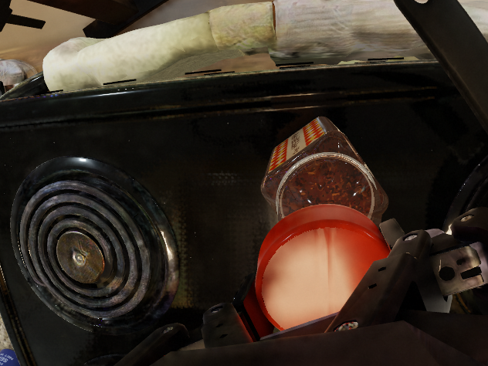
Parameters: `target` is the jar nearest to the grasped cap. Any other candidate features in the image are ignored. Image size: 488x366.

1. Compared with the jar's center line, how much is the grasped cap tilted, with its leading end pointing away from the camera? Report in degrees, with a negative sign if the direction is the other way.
-0.1
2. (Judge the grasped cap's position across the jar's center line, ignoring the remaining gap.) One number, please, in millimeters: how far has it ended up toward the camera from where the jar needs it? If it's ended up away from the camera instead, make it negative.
-13.3 mm
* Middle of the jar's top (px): [330, 215]
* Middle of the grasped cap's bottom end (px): [323, 264]
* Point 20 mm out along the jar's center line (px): [334, 229]
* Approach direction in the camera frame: [0.00, -0.11, 0.99]
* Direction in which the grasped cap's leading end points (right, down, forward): [-0.01, -0.11, 0.99]
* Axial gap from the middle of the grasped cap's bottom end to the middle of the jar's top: 24.7 mm
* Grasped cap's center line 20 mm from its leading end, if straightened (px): [326, 286]
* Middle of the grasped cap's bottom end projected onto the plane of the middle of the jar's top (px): [320, 243]
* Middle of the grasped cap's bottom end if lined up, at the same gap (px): [335, 233]
